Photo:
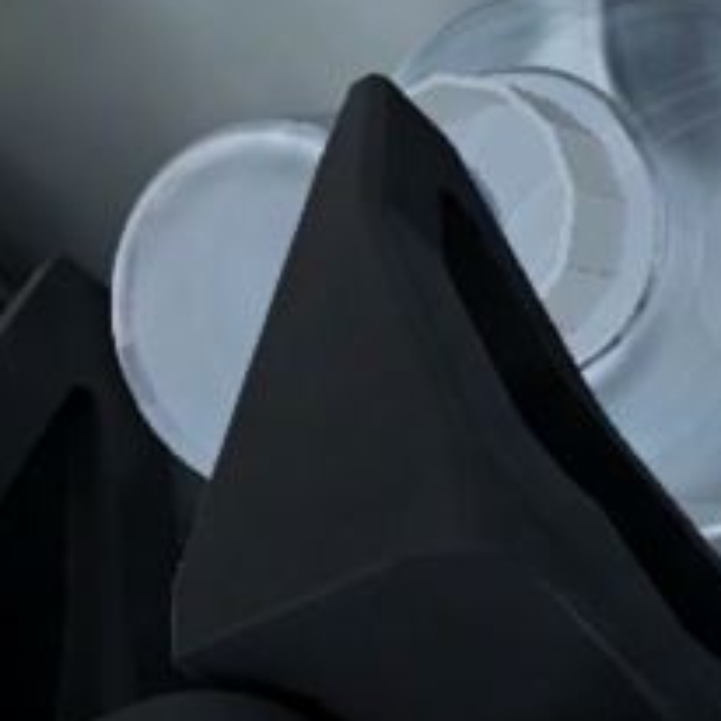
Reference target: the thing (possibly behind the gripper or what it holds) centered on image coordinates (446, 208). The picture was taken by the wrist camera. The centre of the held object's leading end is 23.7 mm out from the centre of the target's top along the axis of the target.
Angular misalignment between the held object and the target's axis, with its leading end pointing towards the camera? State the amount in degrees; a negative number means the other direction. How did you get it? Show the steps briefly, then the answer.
If it were straight, the held object would be seen about 32° from end-on
It's seen about 25° from end-on
Its back end leans 32 - 25 = 7° towards the camera, so its leading end points away from the camera
Answer: -7
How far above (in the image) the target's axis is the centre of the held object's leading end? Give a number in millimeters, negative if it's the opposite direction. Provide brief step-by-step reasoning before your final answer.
Leading end at [346, 288], target at [446, 208]
Gap along the axis ≈ 23.7 mm
Pushed straight on, it lands at [440, 298]
Its miss has a component of 90.0 px down in the image
Scale that way ≈ 7.77 px/mm
Offset = 90.0 / 7.77 = 11.6 mm
Answer: -11.6
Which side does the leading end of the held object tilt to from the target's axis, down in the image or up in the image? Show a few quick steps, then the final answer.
Leading end at [346, 288]
20 mm back along its center line: [265, 301]
If it were straight, that would be at [248, 278]
The difference has a component of 19.5 px down in the image
At about 9.7 px/mm, that's 19.5 / 9.7 = 2.0 mm
Its back end leans asin(2.0 / 20) = 6° that way, so its leading end points up in the image
Answer: up
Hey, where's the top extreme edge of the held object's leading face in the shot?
[363, 105]
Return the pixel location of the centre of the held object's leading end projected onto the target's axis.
[353, 188]
